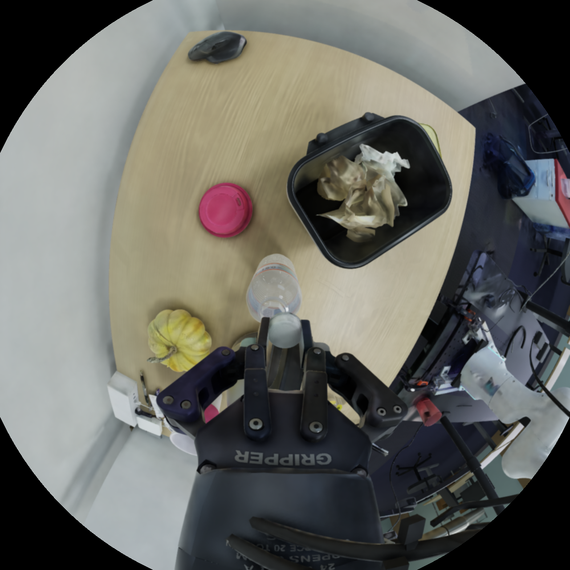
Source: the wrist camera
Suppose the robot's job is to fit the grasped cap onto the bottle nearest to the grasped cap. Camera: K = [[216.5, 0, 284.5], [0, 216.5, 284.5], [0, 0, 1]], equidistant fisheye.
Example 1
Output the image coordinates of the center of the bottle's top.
(272, 315)
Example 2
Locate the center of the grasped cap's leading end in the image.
(285, 326)
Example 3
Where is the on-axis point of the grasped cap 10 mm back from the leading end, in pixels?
(285, 333)
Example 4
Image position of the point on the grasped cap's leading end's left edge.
(267, 326)
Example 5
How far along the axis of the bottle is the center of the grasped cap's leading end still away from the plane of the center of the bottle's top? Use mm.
25 mm
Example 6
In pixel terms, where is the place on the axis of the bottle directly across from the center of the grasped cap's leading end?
(271, 328)
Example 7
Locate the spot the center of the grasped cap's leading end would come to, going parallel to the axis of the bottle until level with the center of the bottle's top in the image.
(284, 314)
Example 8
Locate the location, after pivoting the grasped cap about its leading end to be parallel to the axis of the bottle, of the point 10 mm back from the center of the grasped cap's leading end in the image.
(285, 332)
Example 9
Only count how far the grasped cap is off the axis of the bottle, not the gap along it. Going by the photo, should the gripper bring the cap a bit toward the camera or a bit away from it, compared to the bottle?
A bit away from the camera, 2 mm.
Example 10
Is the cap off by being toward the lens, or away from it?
Toward the lens, 2 mm.
